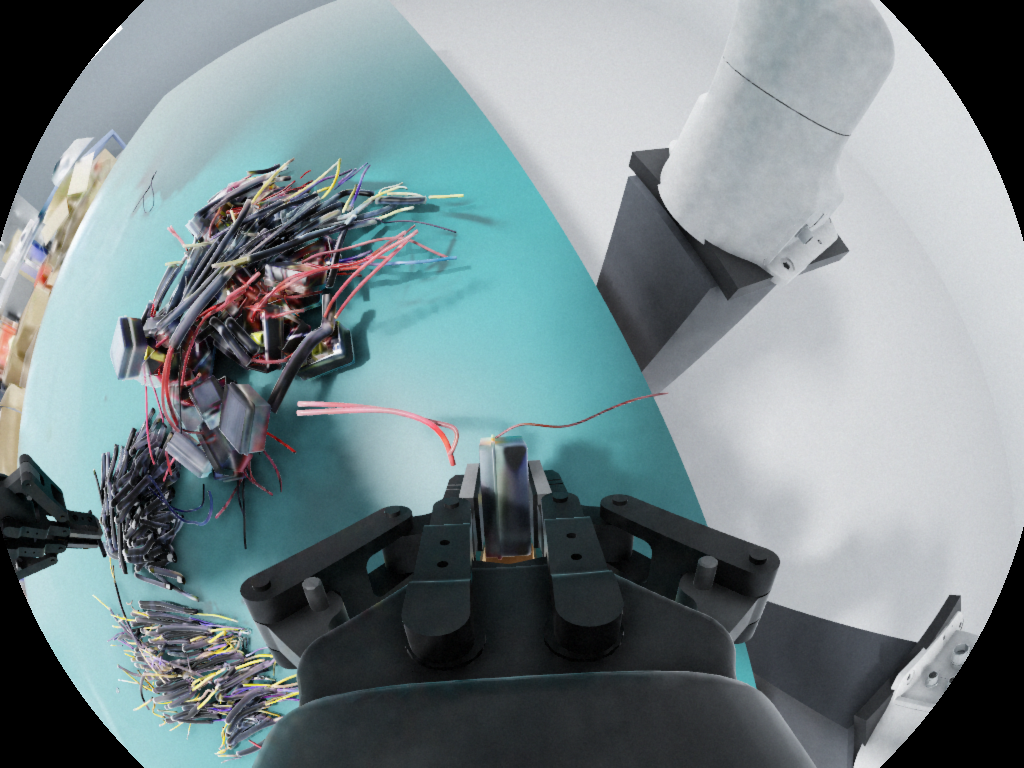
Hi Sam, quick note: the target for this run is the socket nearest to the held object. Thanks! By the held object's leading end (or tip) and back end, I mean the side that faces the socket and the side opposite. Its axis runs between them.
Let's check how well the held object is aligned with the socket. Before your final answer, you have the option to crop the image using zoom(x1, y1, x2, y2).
zoom(310, 380, 610, 680)
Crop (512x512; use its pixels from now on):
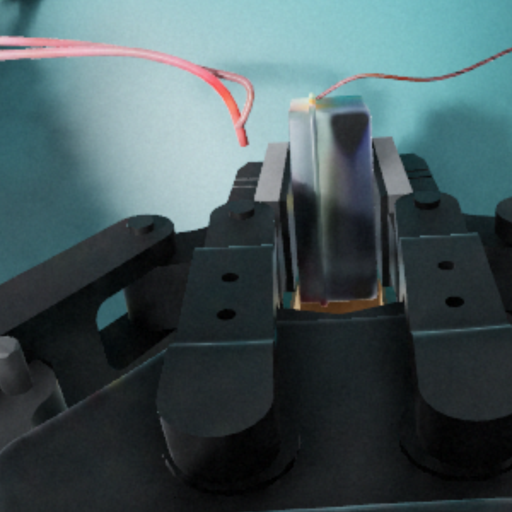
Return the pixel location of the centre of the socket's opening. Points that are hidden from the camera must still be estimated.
(338, 309)
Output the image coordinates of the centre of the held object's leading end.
(336, 286)
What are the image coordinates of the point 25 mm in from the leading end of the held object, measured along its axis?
(331, 192)
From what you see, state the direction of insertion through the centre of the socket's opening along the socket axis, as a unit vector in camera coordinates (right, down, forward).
[0.04, 1.00, 0.04]
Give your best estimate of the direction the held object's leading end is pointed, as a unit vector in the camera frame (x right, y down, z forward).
[0.05, 1.00, 0.00]
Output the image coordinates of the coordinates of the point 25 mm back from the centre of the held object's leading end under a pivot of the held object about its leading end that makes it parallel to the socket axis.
(331, 193)
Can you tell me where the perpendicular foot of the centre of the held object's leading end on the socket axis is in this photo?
(337, 296)
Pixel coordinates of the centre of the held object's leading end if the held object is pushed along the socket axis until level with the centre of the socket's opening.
(337, 299)
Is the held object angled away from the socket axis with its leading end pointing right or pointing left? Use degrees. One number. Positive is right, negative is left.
0
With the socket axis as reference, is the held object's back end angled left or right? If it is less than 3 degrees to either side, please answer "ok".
ok
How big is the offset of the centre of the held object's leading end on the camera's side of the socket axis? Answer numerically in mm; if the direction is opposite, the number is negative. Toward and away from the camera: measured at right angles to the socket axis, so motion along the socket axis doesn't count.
-5
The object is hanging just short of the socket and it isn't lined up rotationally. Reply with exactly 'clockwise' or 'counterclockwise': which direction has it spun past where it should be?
counterclockwise
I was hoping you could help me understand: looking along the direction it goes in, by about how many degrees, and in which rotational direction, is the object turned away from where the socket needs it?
3° counterclockwise
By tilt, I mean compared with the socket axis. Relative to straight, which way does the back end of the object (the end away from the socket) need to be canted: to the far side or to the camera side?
Camera side
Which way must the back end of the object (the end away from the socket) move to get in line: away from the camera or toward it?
Toward it
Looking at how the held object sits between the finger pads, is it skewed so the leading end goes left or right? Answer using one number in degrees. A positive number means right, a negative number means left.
0
